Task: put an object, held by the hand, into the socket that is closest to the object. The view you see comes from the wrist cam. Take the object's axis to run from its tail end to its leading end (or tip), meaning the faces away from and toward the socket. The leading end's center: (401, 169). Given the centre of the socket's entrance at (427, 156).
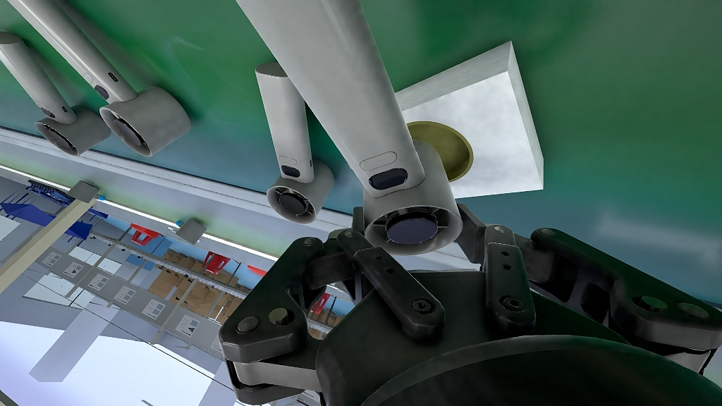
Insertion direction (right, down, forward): [0.34, -0.80, 0.49]
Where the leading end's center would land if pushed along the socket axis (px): (406, 154)
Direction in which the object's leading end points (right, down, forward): [-0.03, -0.79, 0.61]
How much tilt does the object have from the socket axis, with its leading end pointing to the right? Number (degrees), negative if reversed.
-21
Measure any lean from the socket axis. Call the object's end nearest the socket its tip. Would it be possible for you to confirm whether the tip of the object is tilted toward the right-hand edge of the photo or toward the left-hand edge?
It is tilted toward the left-hand edge.
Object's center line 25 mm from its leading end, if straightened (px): (391, 196)
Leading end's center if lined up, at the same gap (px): (422, 171)
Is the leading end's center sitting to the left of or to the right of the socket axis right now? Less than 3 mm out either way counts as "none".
Left
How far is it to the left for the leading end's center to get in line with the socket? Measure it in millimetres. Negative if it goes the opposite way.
-14.4
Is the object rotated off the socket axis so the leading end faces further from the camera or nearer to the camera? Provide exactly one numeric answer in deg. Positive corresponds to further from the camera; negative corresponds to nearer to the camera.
7
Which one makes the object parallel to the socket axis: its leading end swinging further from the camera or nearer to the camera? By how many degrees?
7 degrees nearer
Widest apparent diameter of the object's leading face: 78 px
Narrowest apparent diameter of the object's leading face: 54 px
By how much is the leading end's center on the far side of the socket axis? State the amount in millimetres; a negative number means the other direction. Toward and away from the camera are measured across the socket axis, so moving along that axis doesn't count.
4.1
